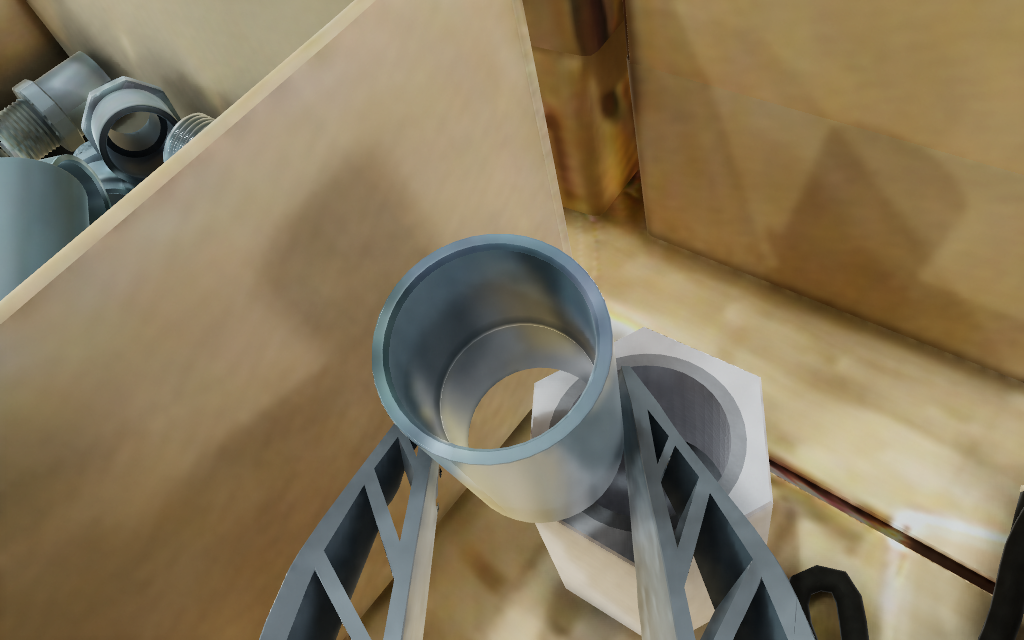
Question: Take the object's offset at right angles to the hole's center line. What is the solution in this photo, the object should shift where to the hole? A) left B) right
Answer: B
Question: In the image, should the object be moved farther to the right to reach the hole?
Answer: Yes
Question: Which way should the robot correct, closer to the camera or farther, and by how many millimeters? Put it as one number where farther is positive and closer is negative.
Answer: +1.2 mm
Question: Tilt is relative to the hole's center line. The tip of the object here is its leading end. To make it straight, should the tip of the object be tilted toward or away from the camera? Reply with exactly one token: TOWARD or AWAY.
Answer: TOWARD
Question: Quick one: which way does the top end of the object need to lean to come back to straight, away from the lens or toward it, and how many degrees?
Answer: Away from the lens, 14°
